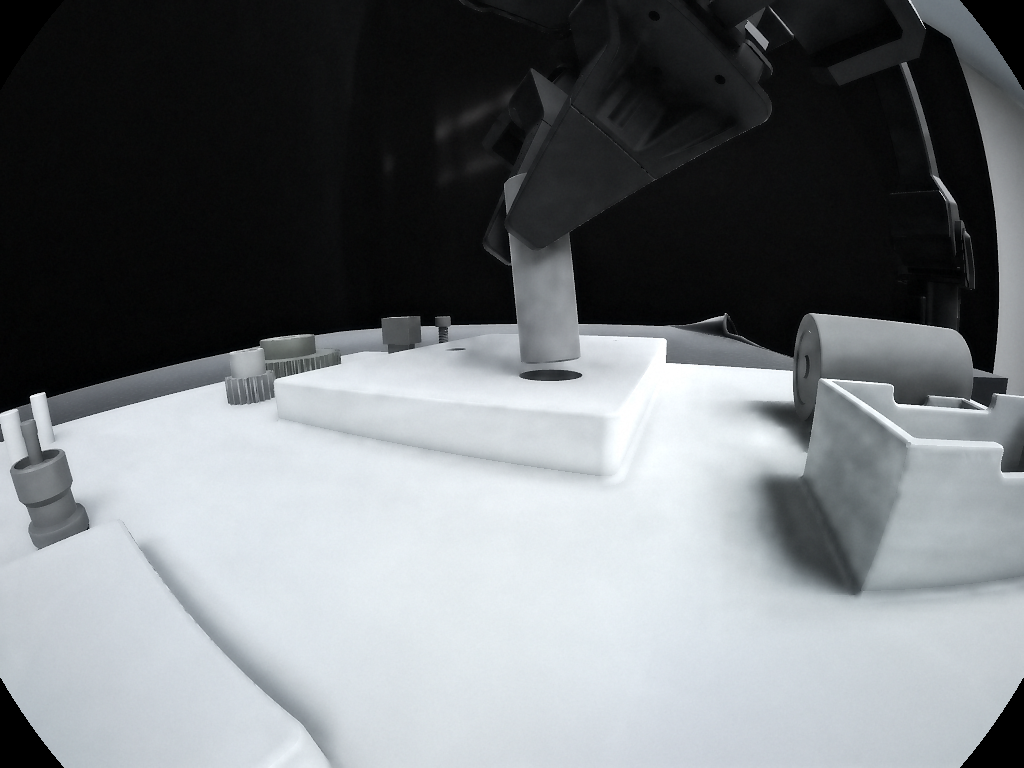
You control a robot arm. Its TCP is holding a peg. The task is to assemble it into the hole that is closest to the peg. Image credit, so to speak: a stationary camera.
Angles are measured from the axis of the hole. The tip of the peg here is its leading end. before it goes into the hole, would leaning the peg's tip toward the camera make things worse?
yes
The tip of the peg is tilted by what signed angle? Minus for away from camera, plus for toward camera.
+3.5°
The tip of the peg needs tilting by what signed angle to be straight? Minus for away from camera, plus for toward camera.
-3.5°
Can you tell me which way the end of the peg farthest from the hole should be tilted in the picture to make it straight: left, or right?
Right
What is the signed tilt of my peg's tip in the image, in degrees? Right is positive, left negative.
4.3°
